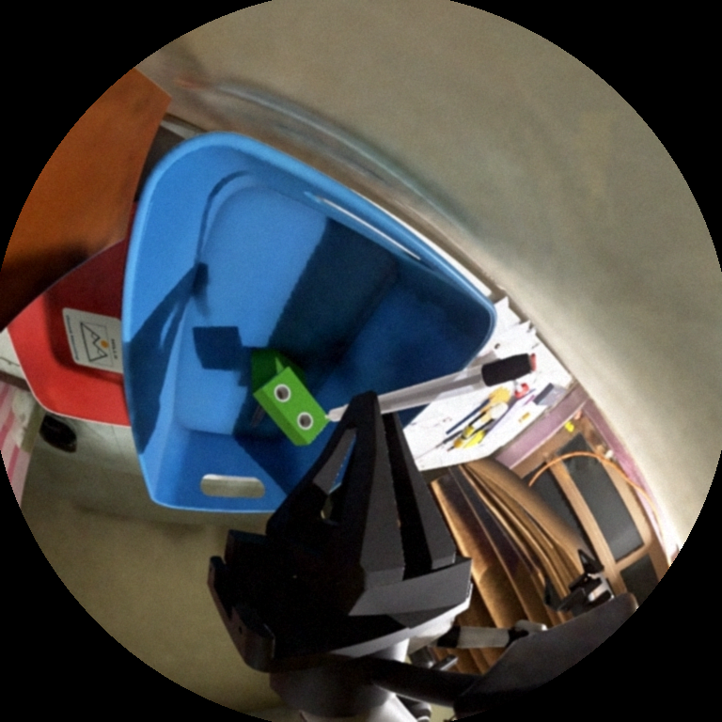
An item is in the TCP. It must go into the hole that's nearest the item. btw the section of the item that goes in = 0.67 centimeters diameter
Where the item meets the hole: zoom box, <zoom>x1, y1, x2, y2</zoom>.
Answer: <zoom>280, 380, 380, 480</zoom>
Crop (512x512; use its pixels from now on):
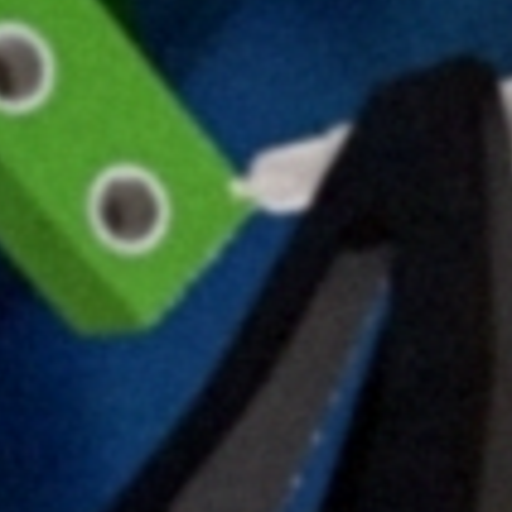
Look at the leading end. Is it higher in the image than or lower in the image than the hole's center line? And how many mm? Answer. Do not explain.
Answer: lower, 0.6 mm
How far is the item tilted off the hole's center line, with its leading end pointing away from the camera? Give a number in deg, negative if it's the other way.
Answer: 1
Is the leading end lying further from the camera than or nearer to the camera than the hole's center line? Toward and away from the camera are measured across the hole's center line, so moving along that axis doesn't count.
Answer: further
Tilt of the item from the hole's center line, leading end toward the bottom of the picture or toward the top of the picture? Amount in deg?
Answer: up, 1 deg
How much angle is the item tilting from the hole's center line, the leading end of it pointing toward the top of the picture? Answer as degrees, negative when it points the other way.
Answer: 1
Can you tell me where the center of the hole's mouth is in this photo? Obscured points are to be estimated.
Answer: (128, 208)
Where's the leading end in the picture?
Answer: (233, 190)
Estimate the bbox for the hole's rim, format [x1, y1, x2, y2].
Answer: [97, 174, 159, 243]
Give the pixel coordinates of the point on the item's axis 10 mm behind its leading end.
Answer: (281, 180)
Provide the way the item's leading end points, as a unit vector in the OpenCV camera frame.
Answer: [-0.63, 0.29, 0.72]
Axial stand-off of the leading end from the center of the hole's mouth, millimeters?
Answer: 21.1 mm
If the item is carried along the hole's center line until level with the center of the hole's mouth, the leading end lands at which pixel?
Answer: (145, 210)
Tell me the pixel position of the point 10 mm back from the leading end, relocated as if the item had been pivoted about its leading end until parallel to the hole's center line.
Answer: (283, 178)
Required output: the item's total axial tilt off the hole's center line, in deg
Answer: 1 deg
